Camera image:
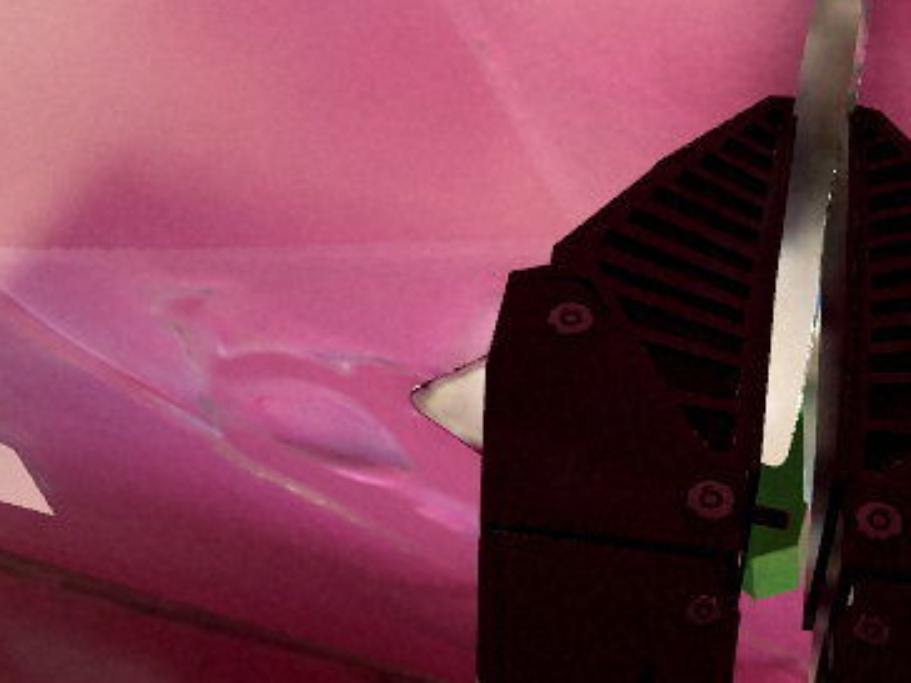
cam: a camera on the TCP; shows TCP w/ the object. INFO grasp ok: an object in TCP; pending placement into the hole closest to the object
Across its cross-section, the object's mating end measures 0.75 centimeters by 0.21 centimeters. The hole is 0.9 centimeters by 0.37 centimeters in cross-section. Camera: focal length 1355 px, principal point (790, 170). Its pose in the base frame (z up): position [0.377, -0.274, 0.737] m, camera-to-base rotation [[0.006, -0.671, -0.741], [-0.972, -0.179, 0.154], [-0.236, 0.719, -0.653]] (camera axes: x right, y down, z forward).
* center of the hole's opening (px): (763, 516)
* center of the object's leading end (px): (765, 458)
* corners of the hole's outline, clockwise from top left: (741, 502), (790, 512), (785, 530), (736, 520)
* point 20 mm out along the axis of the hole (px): (759, 458)
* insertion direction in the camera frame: [0.02, 0.68, 0.74]
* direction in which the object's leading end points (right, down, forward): [-0.12, 0.73, 0.68]
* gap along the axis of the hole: 16.0 mm
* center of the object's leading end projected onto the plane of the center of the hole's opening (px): (768, 504)

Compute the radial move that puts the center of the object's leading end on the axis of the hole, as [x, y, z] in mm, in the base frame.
[0.0, 0.2, 2.4]

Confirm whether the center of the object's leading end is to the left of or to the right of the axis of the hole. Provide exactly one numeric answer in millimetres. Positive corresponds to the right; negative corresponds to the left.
1.0

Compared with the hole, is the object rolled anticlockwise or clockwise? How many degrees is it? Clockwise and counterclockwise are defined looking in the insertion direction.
5° clockwise

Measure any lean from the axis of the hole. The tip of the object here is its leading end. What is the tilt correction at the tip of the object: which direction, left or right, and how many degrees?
Right, 8°

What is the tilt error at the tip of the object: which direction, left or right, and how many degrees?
Left, 8°

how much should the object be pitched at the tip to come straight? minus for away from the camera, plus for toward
-4°

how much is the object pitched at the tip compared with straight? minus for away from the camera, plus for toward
+4°

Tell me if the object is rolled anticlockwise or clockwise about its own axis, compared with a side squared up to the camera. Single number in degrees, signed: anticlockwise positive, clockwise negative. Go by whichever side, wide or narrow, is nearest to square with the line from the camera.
-11

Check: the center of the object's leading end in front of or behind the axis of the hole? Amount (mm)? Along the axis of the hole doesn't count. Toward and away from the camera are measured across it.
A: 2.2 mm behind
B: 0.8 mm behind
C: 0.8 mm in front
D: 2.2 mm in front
A

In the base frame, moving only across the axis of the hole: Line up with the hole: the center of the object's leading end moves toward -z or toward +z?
+z

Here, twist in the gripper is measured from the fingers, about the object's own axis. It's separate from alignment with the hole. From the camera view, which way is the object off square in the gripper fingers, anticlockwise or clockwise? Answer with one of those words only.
clockwise

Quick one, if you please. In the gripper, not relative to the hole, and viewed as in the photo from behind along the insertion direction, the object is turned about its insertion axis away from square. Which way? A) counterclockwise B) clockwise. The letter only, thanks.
B

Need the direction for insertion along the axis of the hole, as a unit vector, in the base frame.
[-1.00, -0.03, 0.00]
